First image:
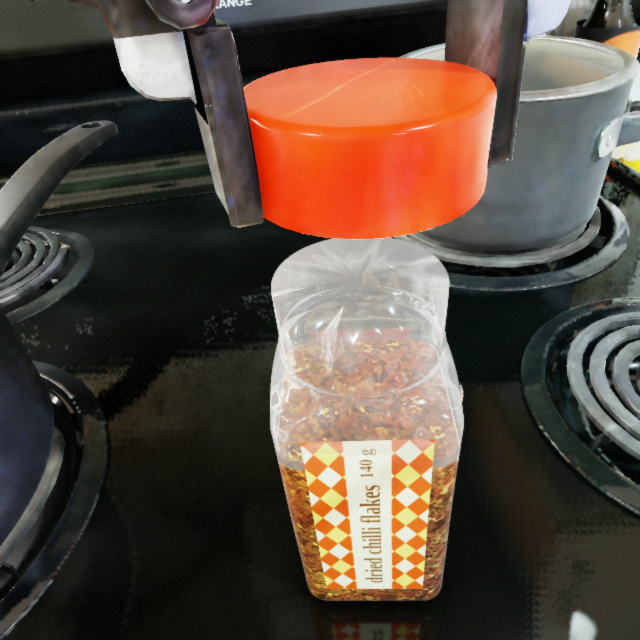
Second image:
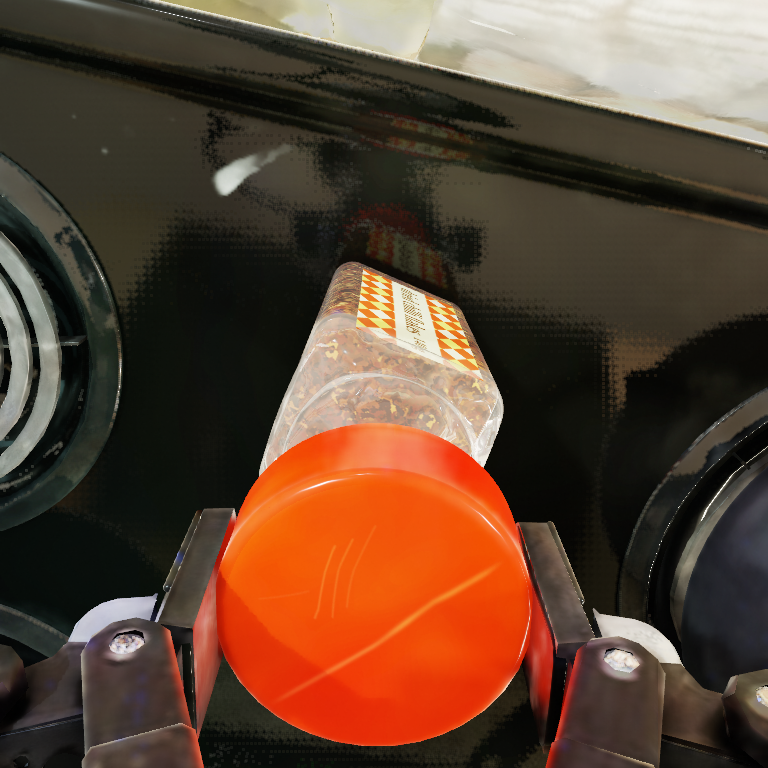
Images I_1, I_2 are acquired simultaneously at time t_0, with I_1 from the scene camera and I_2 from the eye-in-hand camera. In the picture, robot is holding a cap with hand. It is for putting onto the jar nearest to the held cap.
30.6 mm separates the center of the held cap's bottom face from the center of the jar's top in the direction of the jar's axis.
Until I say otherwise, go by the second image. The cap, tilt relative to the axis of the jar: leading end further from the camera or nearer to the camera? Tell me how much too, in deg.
Further, 1 degree
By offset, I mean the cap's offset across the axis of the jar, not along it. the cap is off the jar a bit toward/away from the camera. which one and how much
toward, 5 mm
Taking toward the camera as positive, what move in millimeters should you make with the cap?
-5 mm
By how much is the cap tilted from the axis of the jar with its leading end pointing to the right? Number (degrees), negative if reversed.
0
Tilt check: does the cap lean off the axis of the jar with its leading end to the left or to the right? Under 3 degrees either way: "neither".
neither
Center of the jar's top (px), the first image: [358, 278]
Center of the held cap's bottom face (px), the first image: [364, 182]
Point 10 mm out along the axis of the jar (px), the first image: [357, 247]
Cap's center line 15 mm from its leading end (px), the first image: [363, 118]
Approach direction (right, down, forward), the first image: [0.08, 0.78, 0.62]
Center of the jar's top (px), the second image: [378, 505]
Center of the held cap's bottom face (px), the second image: [375, 554]
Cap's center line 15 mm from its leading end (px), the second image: [373, 598]
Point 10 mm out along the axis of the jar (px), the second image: [377, 525]
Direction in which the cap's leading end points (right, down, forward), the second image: [0.01, -0.31, 0.95]
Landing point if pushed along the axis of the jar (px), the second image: [377, 485]
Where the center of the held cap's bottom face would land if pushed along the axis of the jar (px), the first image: [366, 287]
